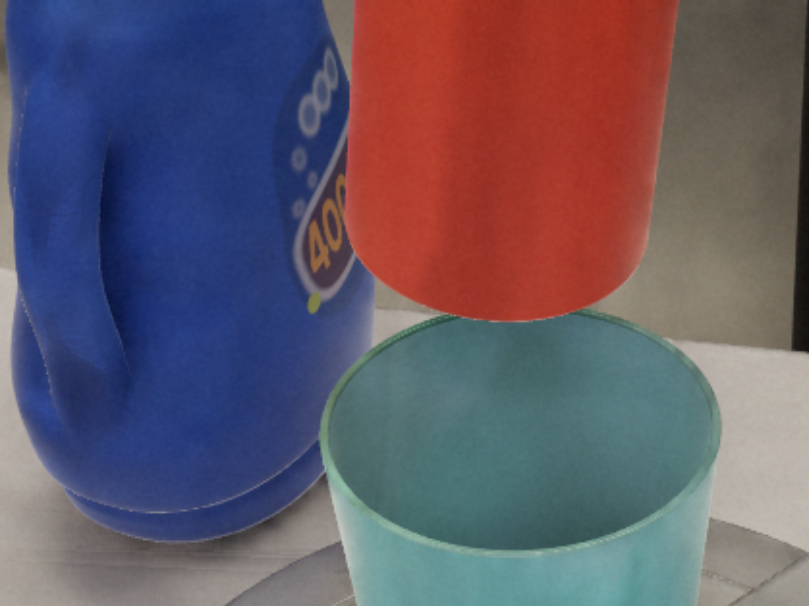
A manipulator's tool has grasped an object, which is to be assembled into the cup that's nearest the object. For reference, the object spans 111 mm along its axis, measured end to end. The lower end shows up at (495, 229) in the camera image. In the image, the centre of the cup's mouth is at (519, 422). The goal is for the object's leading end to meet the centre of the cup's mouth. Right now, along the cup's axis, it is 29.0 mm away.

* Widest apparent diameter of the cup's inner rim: 382 px
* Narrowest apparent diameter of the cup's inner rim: 240 px
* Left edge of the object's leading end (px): (344, 223)
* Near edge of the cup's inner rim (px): (525, 550)
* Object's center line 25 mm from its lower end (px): (511, 47)
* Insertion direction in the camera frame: [0.05, 0.77, 0.64]
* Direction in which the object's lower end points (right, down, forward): [-0.06, 0.73, 0.68]
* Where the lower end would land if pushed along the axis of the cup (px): (503, 425)
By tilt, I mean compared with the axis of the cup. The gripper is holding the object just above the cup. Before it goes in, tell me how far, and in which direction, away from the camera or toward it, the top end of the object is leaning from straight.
3 degrees, toward the camera
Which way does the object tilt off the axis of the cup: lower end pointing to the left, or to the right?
Left
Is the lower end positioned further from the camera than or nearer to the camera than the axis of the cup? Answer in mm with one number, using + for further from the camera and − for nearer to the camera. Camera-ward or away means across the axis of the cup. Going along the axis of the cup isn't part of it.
-0.4
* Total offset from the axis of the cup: 2.0 mm
